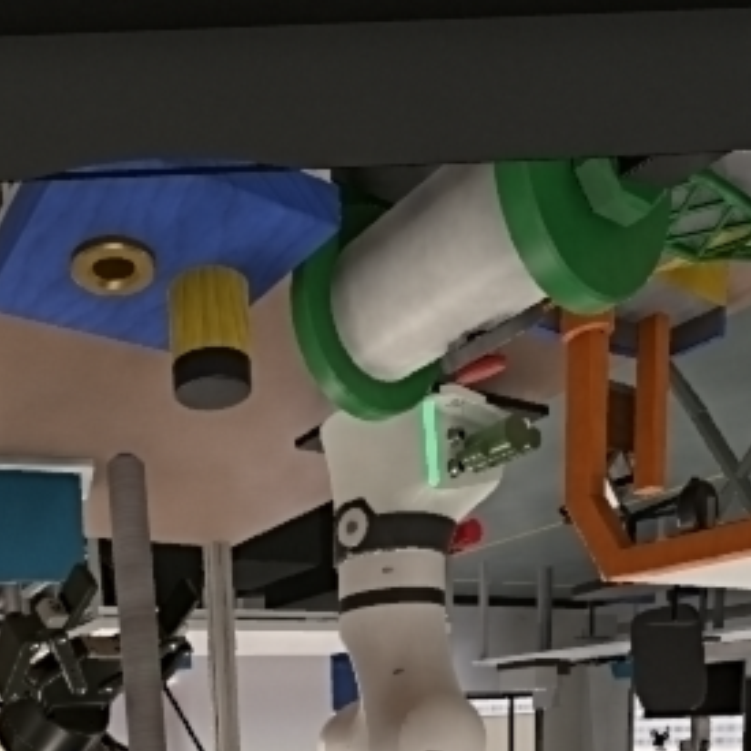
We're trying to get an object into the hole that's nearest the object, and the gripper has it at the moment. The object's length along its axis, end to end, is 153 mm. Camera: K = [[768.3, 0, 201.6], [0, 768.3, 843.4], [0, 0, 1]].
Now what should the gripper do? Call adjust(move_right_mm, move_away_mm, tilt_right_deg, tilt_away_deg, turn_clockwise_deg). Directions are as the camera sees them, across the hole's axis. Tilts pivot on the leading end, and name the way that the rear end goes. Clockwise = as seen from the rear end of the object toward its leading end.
adjust(0.3, -4.1, -1, 8, 0)
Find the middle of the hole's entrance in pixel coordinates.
(114, 273)
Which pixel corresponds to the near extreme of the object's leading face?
(124, 448)
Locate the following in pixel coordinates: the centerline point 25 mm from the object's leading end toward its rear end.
(134, 576)
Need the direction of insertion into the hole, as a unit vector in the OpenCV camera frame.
[-0.05, -0.99, -0.15]
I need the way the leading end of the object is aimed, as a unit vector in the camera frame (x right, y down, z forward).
[-0.08, -1.00, 0.00]
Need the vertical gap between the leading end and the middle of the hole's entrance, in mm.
33.0
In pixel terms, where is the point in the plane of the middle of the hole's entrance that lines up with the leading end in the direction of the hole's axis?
(113, 285)
